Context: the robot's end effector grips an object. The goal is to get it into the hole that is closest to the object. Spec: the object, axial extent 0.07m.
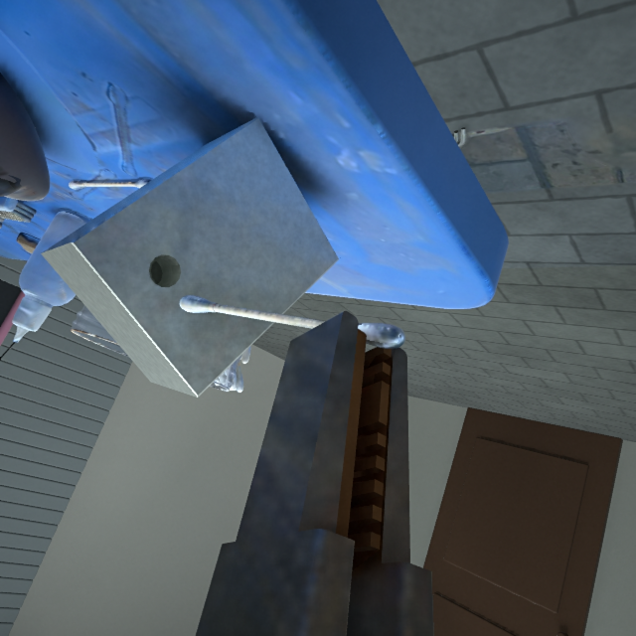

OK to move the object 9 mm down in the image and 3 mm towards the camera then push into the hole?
No. That move goes the wrong way. Swing the object's rear end 6° up in the image and 9° towards the camera, pivoting on its leading end. Shift the object 9 mm up in the image and 3 mm towards the camera. Then push it straight in.
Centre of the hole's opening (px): [165, 271]
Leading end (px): [183, 302]
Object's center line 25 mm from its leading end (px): [242, 312]
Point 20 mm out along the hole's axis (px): [197, 267]
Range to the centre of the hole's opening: 14.7 cm
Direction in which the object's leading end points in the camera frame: [-0.74, -0.12, 0.66]
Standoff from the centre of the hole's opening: 4 mm
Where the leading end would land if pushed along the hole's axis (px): [177, 302]
